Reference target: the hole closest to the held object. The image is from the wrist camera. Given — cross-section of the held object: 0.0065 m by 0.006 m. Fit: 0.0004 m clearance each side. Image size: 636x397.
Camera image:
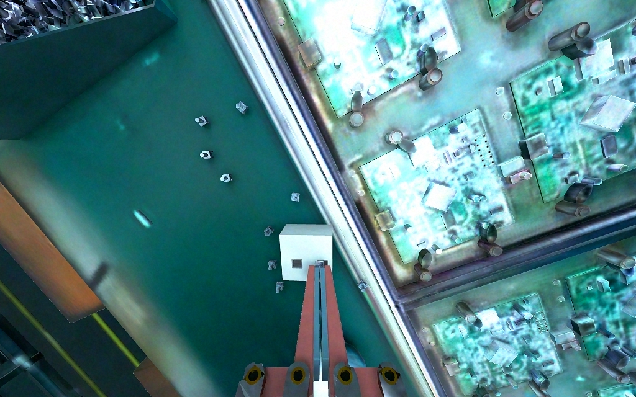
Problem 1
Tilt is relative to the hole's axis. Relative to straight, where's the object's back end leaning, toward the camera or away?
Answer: It's leaning away from the camera.

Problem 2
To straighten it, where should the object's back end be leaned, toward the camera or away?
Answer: It should be leaned toward the camera.

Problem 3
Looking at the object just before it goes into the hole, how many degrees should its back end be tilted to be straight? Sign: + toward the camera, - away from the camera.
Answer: +11°

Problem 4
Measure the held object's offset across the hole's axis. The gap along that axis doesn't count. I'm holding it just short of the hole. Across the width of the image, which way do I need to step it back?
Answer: To the right.

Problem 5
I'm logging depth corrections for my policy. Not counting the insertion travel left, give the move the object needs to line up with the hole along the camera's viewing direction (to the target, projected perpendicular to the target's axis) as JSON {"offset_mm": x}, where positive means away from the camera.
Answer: {"offset_mm": 2.4}

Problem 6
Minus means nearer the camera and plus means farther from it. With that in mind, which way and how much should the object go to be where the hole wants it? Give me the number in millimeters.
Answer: +2.4 mm

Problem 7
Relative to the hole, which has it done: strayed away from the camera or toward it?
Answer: toward
